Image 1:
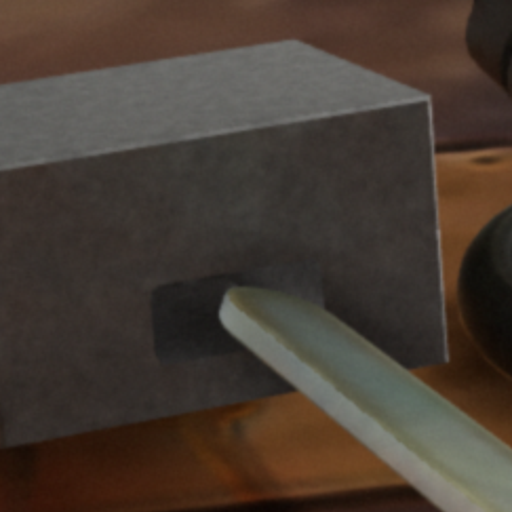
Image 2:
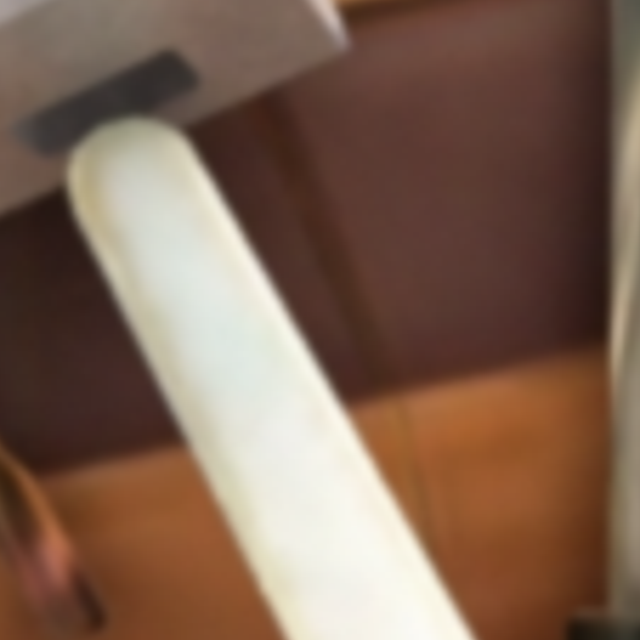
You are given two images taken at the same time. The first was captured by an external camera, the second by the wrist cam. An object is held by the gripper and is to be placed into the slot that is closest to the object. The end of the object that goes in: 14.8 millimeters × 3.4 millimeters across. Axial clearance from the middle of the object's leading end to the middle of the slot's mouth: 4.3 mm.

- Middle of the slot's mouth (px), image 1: (238, 311)
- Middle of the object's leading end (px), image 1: (250, 299)
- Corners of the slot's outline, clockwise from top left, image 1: (148, 287), (320, 256), (326, 335), (156, 366)
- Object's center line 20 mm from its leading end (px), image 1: (343, 372)
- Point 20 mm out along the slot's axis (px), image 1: (305, 353)
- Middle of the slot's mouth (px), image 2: (106, 105)
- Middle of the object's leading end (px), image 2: (106, 129)
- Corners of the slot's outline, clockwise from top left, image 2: (2, 128), (172, 46), (207, 83), (44, 161)
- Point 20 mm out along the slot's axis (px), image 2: (153, 263)
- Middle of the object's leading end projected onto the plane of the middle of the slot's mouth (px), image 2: (96, 96)
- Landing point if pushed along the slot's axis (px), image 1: (237, 291)
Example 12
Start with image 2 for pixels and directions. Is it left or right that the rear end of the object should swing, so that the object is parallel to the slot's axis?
Left
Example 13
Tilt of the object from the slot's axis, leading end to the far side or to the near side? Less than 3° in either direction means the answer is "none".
Near side
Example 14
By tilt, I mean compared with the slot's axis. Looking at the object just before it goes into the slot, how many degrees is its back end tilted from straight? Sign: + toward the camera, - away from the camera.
-9°
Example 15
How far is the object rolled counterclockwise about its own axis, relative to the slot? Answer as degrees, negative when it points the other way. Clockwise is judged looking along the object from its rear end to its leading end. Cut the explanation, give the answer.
-19
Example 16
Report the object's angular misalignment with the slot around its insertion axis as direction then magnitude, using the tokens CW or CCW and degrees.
CW 19
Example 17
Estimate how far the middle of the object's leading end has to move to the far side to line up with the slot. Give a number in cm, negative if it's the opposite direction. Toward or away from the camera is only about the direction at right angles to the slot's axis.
0.22
